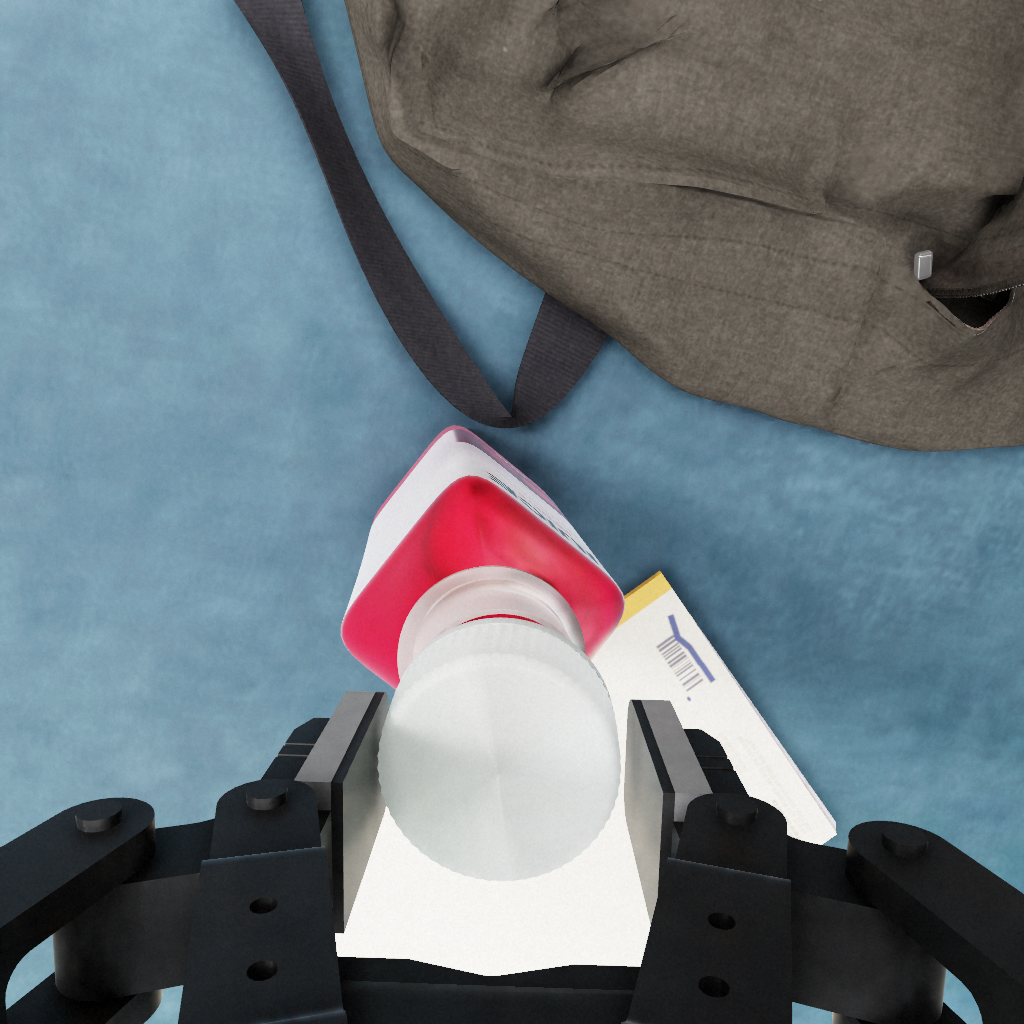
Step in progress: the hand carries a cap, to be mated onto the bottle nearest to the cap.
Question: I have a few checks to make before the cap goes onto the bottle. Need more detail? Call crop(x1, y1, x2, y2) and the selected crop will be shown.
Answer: crop(310, 490, 700, 880)
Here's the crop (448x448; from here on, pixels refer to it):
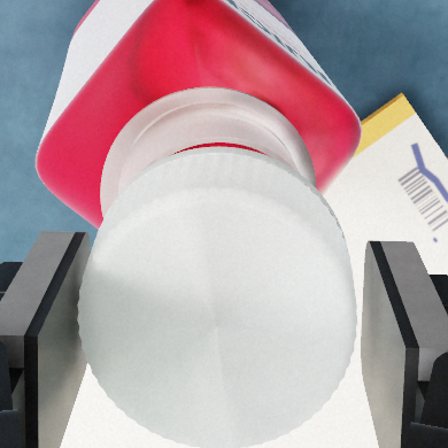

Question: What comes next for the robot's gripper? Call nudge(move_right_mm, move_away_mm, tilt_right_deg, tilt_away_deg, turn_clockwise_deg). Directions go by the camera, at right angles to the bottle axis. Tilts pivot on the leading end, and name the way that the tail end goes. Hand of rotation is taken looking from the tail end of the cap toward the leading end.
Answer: nudge(0.6, -1.7, 7, 2, 0)
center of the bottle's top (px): (218, 234)
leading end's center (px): (221, 269)
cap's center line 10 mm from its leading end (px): (219, 298)
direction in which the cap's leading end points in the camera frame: [0.02, -0.19, 0.98]
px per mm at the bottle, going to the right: 6.0
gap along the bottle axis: 9.7 mm
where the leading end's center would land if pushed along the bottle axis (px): (216, 244)
